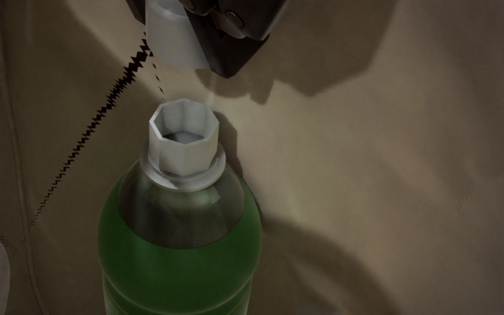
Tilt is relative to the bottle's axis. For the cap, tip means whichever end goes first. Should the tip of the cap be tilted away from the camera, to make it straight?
No
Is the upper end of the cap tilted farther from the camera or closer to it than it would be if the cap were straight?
closer
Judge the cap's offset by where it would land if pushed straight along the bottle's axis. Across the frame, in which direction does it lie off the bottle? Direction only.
right
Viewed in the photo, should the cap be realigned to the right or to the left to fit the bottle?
Left
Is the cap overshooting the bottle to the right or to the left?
right
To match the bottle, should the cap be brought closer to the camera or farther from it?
Closer
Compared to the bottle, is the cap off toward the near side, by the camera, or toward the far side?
Toward the far side, 4.1 mm.
